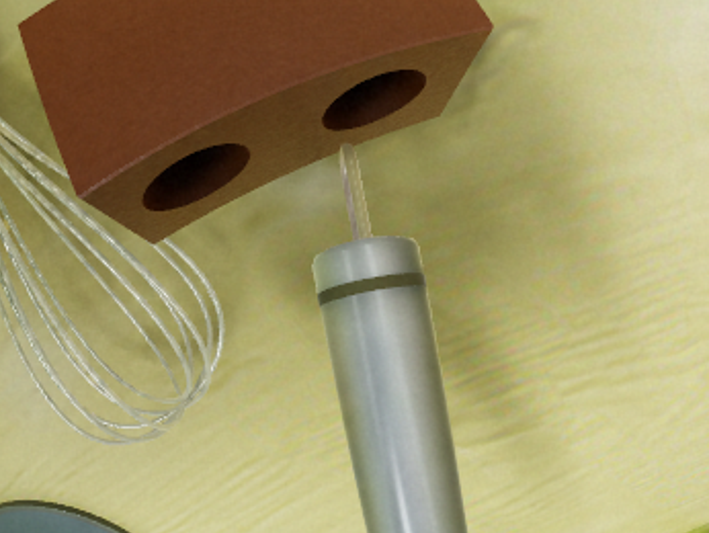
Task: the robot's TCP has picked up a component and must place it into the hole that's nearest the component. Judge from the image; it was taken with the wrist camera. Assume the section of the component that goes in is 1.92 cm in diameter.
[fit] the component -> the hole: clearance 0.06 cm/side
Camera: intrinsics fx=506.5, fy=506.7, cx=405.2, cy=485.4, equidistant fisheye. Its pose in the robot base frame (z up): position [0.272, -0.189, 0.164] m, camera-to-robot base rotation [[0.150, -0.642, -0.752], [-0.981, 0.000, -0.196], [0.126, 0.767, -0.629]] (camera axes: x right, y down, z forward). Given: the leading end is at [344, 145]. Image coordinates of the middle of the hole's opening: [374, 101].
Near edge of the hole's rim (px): [365, 80]
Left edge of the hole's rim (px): [323, 126]
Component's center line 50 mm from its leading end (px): [393, 407]
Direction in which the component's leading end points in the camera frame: [-0.18, -0.95, -0.27]
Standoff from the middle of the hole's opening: 5 mm
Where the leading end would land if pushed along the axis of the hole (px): [333, 125]
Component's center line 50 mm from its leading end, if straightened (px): [462, 384]

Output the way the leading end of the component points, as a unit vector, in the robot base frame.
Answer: [0.78, 0.23, -0.58]

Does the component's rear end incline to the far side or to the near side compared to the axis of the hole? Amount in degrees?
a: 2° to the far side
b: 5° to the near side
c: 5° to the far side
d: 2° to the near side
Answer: b

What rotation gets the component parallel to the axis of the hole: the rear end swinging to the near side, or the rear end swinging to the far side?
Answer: Far side

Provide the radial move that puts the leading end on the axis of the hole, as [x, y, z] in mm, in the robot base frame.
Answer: [5.5, -6.8, 1.3]

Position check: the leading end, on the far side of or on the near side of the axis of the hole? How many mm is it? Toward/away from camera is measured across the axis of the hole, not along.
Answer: Far side, 2 mm

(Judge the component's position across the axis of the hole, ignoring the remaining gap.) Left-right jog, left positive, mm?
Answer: -9 mm

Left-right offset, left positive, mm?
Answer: 9 mm

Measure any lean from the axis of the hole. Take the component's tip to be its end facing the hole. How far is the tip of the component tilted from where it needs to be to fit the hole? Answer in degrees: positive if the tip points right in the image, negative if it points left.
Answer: +15°

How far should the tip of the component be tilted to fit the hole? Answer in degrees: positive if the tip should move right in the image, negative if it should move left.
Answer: -15°

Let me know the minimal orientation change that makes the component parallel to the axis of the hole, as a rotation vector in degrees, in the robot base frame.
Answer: [9, 0, 12]

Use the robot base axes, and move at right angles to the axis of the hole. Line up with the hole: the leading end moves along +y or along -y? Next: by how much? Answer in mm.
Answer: -y, 7 mm
